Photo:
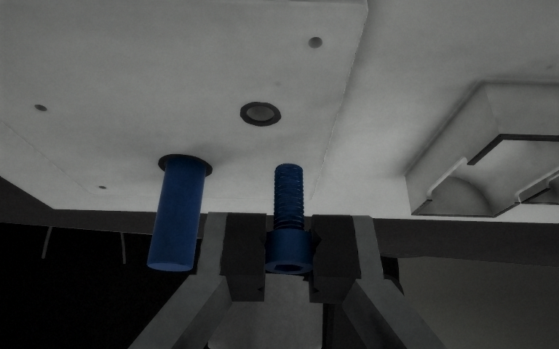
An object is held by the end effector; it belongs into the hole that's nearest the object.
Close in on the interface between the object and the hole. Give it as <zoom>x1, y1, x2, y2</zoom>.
<zoom>160, 80, 410, 330</zoom>
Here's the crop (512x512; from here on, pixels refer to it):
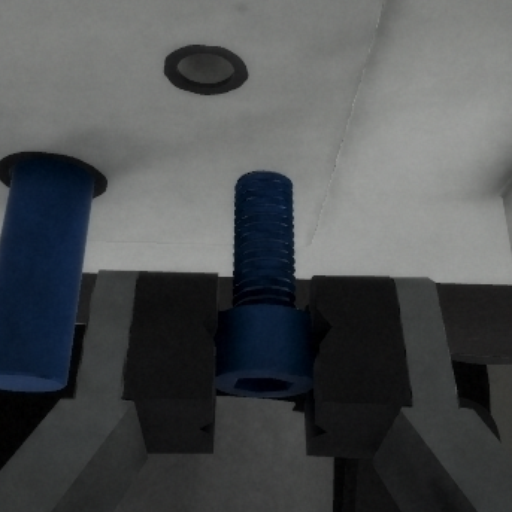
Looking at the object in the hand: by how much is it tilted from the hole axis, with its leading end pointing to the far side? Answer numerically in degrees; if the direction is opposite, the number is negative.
4
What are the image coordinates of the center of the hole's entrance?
[205, 71]
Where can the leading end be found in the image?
[263, 183]
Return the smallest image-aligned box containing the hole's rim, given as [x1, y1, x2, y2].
[176, 53, 234, 88]
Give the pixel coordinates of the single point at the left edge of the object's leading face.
[234, 182]
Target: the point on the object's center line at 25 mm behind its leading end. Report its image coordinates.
[262, 357]
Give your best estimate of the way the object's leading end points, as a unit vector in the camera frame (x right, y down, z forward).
[0.02, -0.86, 0.51]
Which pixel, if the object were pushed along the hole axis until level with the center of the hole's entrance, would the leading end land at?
[264, 73]
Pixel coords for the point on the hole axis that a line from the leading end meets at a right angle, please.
[199, 182]
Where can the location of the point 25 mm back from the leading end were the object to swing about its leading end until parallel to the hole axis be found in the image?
[262, 361]
